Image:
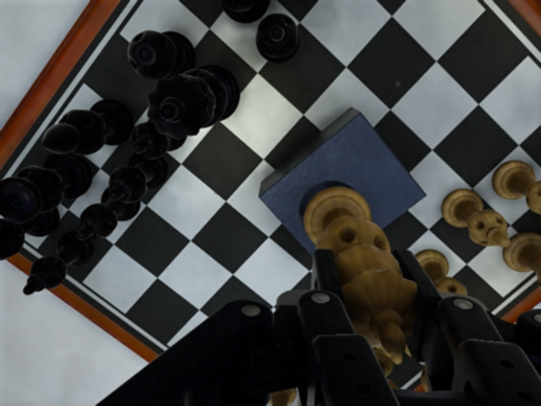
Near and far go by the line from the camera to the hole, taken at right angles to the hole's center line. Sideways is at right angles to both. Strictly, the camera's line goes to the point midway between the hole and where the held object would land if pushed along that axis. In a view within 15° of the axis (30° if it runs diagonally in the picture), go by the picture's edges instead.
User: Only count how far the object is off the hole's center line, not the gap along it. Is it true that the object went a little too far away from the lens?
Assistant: No
